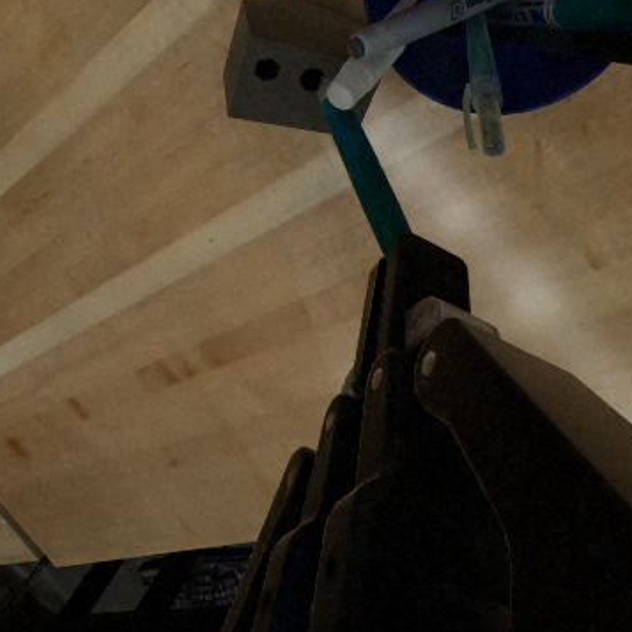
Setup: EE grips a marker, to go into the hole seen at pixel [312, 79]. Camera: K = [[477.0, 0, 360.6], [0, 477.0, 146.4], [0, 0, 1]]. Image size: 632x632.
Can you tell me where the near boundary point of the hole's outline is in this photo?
(308, 69)

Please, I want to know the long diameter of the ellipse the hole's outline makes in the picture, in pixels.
26

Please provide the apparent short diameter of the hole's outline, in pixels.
22

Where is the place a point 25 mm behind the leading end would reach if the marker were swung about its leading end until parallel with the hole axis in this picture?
(337, 112)

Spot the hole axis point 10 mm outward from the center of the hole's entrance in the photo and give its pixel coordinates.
(317, 92)

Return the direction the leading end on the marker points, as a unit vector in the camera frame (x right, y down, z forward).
[-0.35, -0.74, 0.58]

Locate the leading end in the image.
(322, 77)

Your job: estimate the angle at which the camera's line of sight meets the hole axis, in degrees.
31

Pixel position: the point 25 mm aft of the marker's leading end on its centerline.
(343, 124)

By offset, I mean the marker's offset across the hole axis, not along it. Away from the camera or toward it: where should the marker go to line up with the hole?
Away from it

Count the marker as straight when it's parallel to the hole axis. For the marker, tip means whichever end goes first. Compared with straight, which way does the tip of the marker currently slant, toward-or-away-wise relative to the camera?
Toward the camera

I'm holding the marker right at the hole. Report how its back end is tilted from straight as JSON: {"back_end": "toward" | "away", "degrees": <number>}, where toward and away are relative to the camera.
{"back_end": "away", "degrees": 14}

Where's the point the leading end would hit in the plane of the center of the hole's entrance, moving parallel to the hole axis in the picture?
(316, 64)

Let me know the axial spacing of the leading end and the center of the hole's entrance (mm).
10

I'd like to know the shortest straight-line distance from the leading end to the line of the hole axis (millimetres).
7
